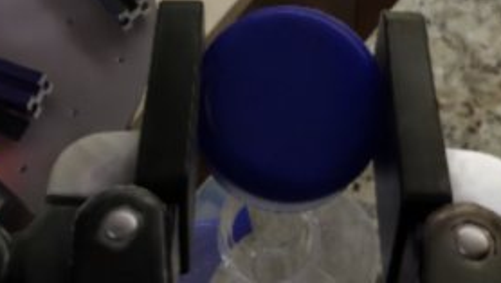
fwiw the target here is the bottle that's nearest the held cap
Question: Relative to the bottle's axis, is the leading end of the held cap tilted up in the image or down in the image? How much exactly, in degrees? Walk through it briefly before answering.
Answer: Leading end at (282, 123)
20 mm back along its center line: (289, 98)
If it were straight, that would be at (277, 78)
The difference has a component of 19.8 px down in the image
At about 6.18 px/mm, that's 19.8 / 6.18 = 3.2 mm
Its rear end leans asin(3.2 / 20) = 9° that way, so its leading end points up in the image
Answer: 9° up

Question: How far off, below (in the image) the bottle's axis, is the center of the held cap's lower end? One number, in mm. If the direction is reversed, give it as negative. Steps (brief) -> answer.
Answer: Leading end at (282, 123), bottle at (265, 218)
Gap along the axis ≈ 106.4 mm
Pushed straight on, it lands at (297, 260)
Its miss has a component of 42.7 px down in the image
Scale that way ≈ 3.81 px/mm
Offset = 42.7 / 3.81 = 11.2 mm
Answer: 11.2

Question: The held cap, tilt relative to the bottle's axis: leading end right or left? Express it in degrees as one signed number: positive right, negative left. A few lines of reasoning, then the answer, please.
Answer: Leading end at (282, 123)
20 mm back along its center line: (289, 98)
If it were straight, that would be at (277, 78)
The difference has a component of 10.9 px right
At about 6.51 px/mm, that's 10.9 / 6.51 = 1.7 mm
Its rear end leans asin(1.7 / 20) = 5° that way, so its leading end points left
Answer: -5
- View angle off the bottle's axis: 15°
